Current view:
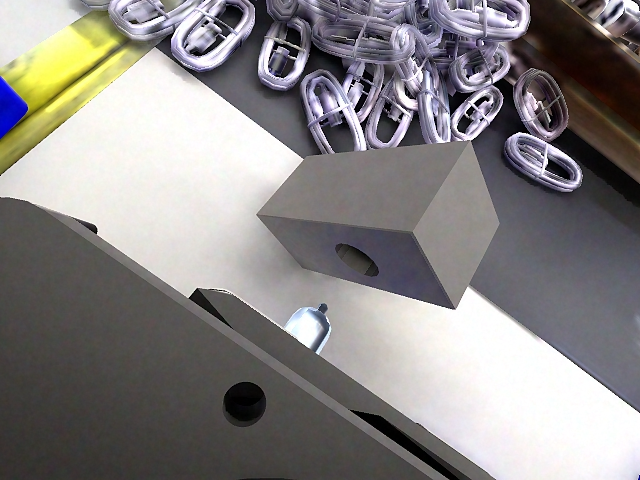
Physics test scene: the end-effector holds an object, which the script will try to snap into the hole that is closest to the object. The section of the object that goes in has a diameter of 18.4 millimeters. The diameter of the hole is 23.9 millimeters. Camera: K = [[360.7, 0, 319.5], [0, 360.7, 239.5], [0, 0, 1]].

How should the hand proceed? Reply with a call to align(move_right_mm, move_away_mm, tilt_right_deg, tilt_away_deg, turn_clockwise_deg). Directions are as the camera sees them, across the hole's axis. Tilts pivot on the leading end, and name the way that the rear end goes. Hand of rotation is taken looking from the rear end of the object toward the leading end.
align(0.5, -0.1, -1, 8, 0)
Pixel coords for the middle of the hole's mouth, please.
(356, 260)
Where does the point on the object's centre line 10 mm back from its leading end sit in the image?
(313, 322)
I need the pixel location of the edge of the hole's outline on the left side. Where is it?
(335, 246)
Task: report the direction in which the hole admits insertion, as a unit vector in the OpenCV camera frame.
[0.56, -0.74, 0.37]
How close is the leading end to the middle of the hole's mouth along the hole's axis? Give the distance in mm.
26.0 mm
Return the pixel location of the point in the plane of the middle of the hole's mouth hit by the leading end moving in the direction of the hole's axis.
(355, 259)
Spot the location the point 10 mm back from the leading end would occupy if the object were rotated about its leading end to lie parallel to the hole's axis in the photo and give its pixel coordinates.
(312, 323)
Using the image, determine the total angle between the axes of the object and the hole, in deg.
8 degrees
